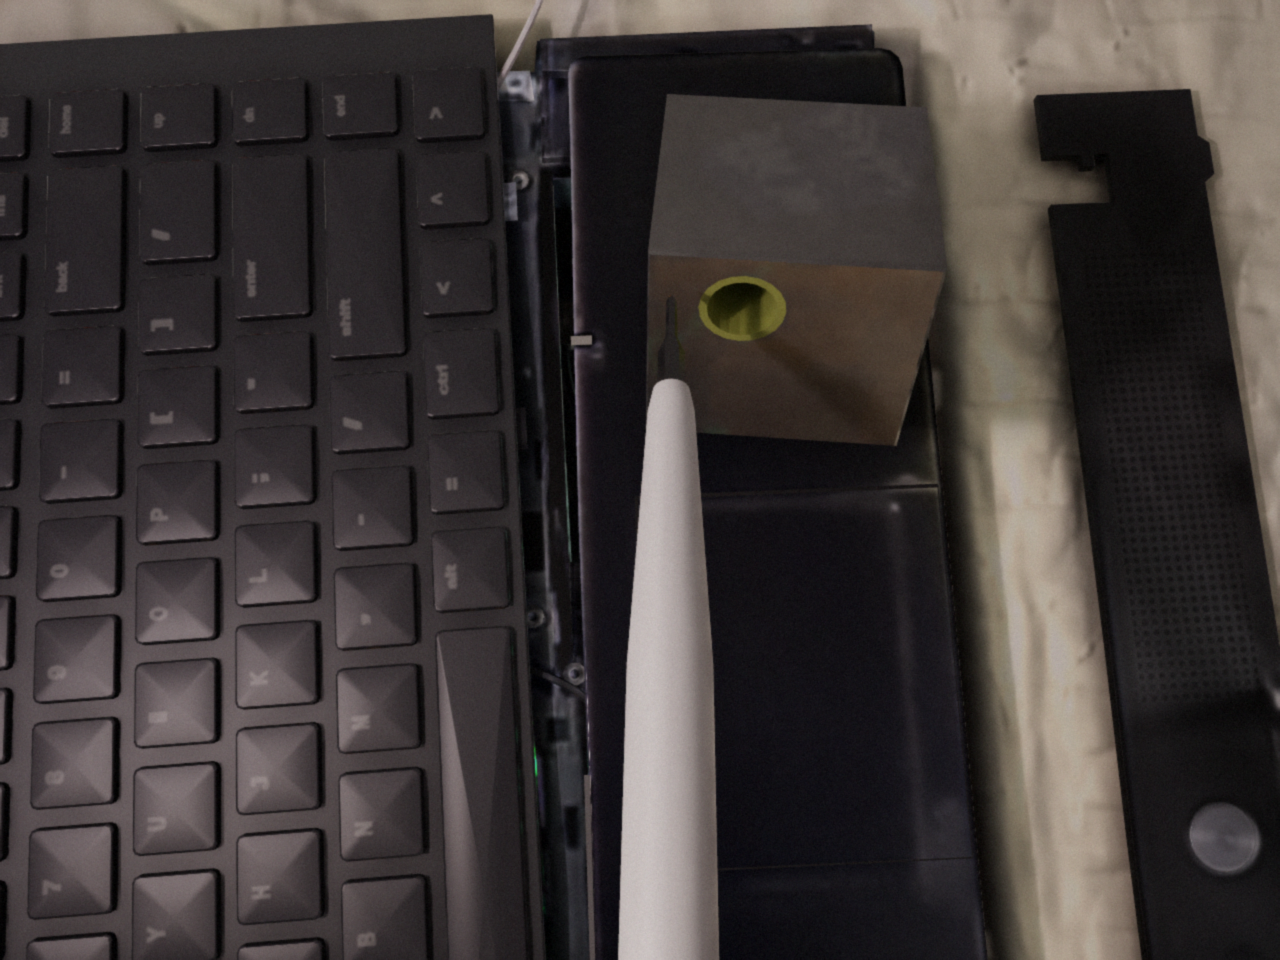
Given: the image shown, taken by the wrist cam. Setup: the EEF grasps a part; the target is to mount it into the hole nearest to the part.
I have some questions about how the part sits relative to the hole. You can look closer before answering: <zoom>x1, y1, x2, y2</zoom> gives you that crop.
<zoom>500, 170, 890, 560</zoom>
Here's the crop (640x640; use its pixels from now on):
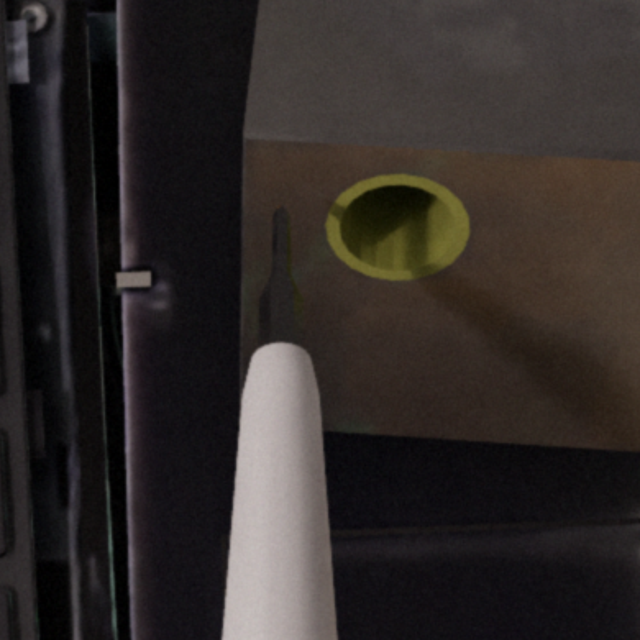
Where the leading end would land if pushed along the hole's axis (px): [284, 173]
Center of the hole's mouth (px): [397, 228]
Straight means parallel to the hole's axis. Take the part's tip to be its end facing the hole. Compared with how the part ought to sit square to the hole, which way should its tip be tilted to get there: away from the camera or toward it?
Away from the camera
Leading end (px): [281, 202]
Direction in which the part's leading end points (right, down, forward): [0.02, -0.81, 0.58]
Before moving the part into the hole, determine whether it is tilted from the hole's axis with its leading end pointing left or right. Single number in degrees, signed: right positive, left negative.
-4
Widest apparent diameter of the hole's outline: 117 px
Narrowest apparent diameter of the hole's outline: 86 px
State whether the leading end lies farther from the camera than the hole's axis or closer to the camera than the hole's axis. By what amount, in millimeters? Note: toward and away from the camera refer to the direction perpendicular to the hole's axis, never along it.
Closer, 6.2 mm
